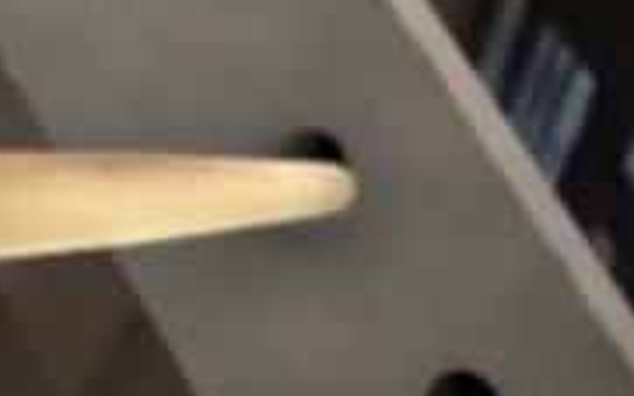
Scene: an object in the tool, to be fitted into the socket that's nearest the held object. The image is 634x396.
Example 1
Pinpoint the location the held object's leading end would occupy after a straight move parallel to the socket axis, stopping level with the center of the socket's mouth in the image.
(347, 185)

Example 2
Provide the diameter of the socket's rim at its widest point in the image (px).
74 px

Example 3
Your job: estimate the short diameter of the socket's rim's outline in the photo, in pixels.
70 px

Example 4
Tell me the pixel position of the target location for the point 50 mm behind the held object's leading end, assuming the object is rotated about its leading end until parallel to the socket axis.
(232, 215)

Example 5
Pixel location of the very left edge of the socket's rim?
(273, 164)

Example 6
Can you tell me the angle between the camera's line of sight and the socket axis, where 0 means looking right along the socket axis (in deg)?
11.3°

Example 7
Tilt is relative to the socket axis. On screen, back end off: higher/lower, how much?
Higher, 1.7°

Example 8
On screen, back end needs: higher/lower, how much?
Lower, 1.7°

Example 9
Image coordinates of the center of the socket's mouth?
(309, 164)

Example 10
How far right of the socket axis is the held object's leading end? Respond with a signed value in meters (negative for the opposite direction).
0.0043

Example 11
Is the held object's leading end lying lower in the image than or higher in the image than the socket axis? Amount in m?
Lower, 0.0023 m

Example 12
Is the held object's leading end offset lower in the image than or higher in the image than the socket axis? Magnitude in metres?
Lower, 0.0023 m

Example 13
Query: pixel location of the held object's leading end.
(336, 188)

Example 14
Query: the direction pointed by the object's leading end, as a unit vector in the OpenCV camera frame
[0.47, 0.12, 0.87]

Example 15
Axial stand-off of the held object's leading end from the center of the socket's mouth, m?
Can't tell exactly from nearly end-on: roughly 0.0000 to 0.0230 m. A look from the side would settle it.

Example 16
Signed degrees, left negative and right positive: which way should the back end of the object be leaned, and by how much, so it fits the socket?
+7.5°

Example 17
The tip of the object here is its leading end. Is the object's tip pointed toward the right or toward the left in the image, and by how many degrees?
Toward the right, 7.5°
